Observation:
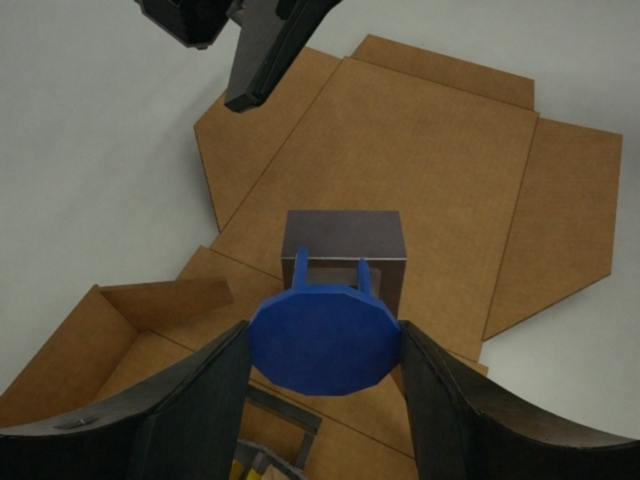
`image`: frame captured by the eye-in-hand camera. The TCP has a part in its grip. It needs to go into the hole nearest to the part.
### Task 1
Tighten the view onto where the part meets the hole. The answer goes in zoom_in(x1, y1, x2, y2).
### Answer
zoom_in(150, 80, 470, 400)
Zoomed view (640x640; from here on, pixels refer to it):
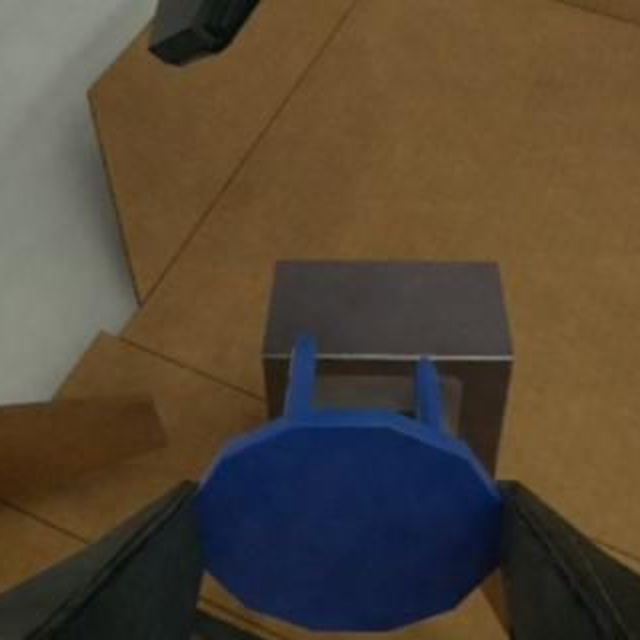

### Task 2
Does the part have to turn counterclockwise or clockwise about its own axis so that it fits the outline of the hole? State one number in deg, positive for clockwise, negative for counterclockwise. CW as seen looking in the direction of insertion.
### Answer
-14

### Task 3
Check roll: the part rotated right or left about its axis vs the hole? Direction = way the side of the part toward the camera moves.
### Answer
Right

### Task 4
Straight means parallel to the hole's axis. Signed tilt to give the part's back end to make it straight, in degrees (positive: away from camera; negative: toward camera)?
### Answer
+5°

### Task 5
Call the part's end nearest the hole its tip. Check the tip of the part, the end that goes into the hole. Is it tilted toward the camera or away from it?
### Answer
Away from it

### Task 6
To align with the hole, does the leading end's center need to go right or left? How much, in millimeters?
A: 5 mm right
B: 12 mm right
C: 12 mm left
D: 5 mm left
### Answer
A

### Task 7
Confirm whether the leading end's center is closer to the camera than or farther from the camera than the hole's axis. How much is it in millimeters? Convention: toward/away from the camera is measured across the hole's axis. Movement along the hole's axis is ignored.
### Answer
Closer, 21 mm

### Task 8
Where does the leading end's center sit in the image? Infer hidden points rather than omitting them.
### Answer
[351, 392]

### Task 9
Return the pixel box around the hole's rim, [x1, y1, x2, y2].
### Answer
[299, 381, 454, 481]

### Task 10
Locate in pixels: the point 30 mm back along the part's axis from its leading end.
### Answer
[347, 503]

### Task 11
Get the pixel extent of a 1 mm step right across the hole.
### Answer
4.4

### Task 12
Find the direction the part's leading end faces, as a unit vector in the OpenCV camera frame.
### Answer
[0.03, -0.58, 0.81]

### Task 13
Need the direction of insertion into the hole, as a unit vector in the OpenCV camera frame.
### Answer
[0.03, -0.65, 0.76]

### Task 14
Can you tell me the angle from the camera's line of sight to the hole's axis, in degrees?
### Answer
48°

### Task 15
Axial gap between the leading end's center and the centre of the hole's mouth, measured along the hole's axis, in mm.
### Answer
8 mm

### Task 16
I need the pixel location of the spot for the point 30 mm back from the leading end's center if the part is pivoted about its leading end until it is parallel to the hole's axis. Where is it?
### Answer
[347, 513]

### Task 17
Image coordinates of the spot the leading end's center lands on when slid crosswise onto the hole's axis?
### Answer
[375, 459]
